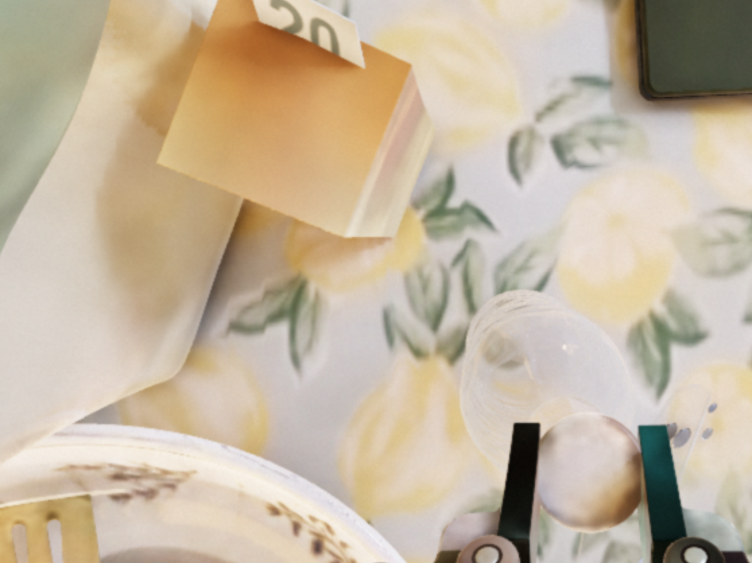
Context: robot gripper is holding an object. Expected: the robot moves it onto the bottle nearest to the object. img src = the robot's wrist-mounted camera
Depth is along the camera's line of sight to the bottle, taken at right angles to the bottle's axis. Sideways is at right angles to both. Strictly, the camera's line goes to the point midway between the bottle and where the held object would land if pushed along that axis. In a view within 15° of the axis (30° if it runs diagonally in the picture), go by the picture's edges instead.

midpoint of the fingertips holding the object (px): [589, 455]
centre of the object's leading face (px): [588, 466]
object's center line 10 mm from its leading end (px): [589, 471]
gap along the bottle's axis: 5.8 mm
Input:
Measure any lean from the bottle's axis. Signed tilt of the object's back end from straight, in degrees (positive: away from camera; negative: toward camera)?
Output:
-16°
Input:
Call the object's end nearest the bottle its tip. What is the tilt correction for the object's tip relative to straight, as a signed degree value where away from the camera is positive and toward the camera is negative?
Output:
-16°
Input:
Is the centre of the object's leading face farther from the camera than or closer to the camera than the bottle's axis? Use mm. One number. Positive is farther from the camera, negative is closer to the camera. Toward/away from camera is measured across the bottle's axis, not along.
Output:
+4.2
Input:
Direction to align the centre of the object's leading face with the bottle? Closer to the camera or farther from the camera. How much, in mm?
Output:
4.2 mm closer
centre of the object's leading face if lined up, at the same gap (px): [575, 456]
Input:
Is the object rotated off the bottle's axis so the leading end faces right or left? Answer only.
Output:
right
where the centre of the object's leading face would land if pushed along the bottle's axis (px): [585, 458]
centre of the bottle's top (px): [572, 448]
